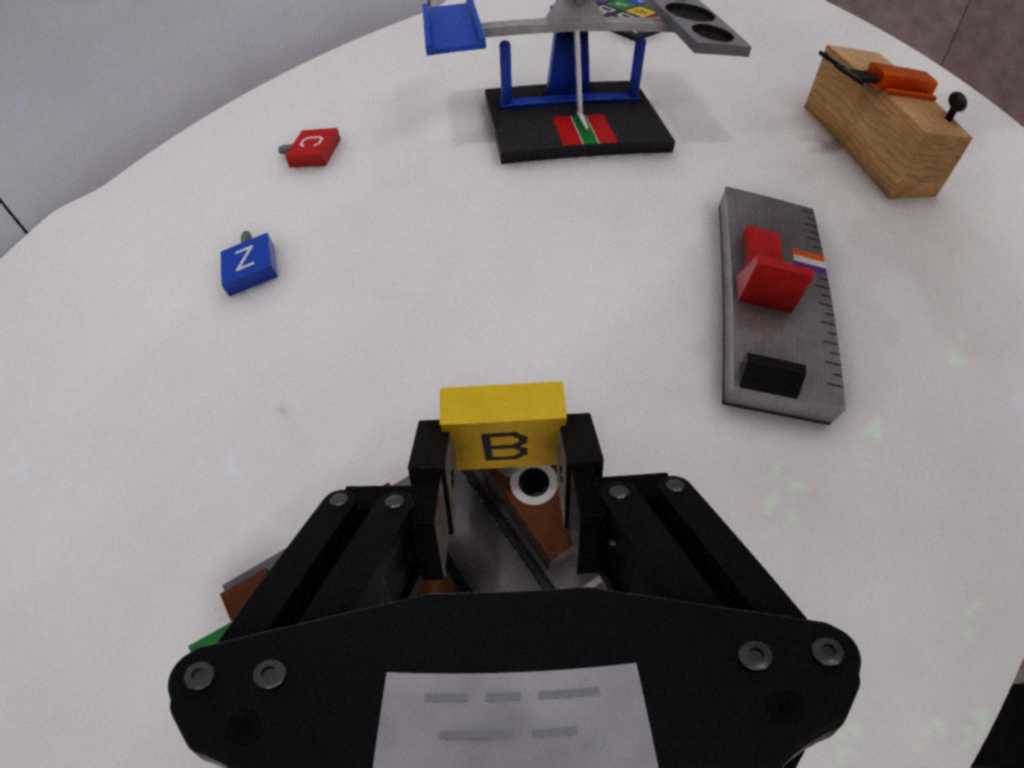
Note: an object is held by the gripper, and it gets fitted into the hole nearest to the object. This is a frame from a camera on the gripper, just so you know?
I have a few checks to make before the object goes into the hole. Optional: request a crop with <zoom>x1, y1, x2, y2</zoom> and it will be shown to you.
<zoom>490, 410, 620, 540</zoom>
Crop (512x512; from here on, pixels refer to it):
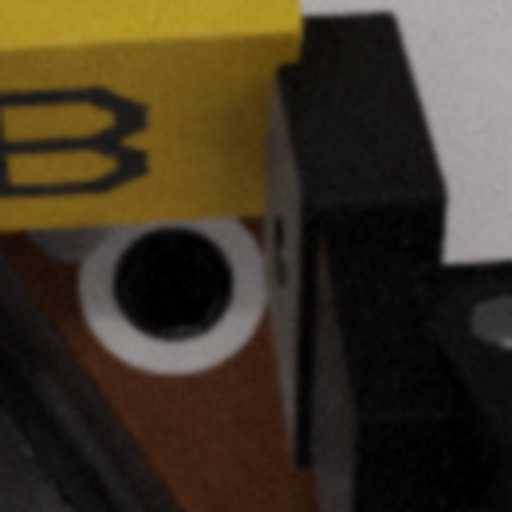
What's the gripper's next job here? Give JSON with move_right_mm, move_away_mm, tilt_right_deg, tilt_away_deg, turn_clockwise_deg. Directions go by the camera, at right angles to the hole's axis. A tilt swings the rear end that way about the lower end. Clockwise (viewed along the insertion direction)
{"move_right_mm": 7.2, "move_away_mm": 1.2, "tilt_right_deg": 0, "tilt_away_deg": -4, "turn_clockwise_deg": 0}
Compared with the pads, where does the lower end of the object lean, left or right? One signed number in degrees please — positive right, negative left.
1
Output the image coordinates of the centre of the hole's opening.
[173, 284]
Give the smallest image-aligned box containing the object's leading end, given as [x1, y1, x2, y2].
[32, 197, 109, 267]
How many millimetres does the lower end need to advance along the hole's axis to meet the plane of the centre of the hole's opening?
15.3 mm
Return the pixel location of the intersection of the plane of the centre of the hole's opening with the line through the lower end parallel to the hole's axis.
[76, 300]
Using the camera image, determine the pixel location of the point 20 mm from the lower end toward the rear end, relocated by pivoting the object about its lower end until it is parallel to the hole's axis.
[61, 117]
